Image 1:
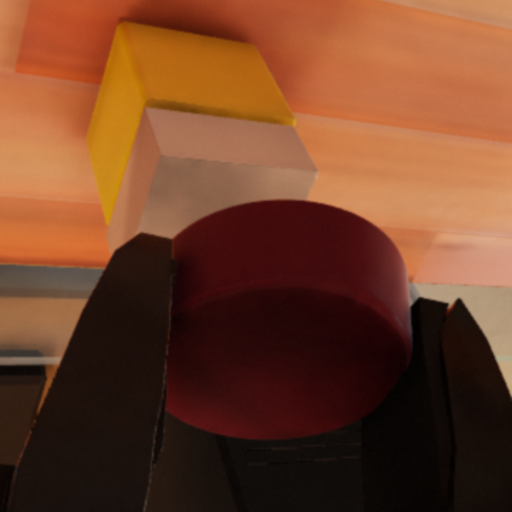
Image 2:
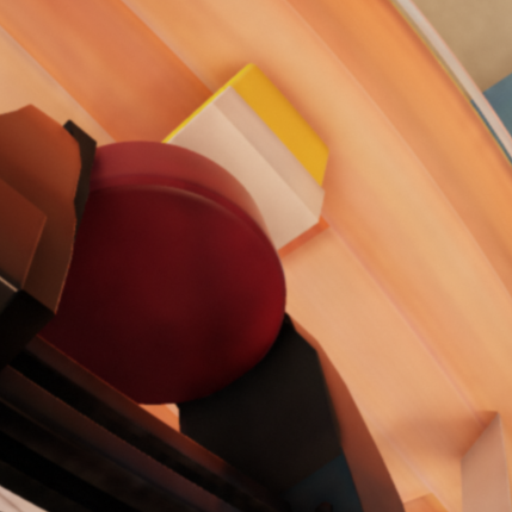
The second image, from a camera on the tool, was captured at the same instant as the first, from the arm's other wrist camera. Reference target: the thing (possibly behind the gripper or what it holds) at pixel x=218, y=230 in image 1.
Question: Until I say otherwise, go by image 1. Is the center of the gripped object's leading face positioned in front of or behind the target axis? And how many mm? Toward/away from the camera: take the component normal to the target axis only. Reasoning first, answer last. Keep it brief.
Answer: Image 1: leading end at (280, 284), target at (218, 230)
Image 2: leading end at (143, 254), target at (210, 207)
Let g be the gap along the axis, d the offset away from image 1's camera, and s the offset to the right in image 1
s ≈ 6.0 mm
In image 1 it looks 11.6 mm out along the axis: 0.68 g + 0.73 d - 0.02 s = 11.6
In image 2 it looks 12.2 mm out along the axis: 0.48 g - 0.84 d + 0.26 s = 12.2
Solving: g = 19.1 mm, d = -1.7 mm
Answer: In front, 1.7 mm
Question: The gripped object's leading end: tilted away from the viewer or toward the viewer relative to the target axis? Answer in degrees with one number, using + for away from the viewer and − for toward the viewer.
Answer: -1
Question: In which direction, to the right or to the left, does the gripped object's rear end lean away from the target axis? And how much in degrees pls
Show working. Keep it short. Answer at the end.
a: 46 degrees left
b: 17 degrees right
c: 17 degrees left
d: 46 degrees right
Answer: Leading end at (280, 284)
10 mm back along its center line: (281, 335)
If it were straight, that would be at (299, 329)
The difference has a component of 18.9 px to the left
At about 6.63 px/mm, that's 18.9 / 6.63 = 2.9 mm
Its rear end leans asin(2.9 / 10) = 17° that way, so its leading end points to the right
Answer: c
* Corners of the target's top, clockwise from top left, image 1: (159, 153), (321, 170), (268, 294), (116, 289)
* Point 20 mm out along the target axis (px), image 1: (249, 310)
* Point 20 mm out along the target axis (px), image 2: (178, 259)
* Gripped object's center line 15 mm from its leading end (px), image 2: (136, 309)
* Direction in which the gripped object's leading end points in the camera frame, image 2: [0.05, -0.58, 0.81]
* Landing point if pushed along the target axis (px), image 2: (178, 206)
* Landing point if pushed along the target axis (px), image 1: (248, 210)
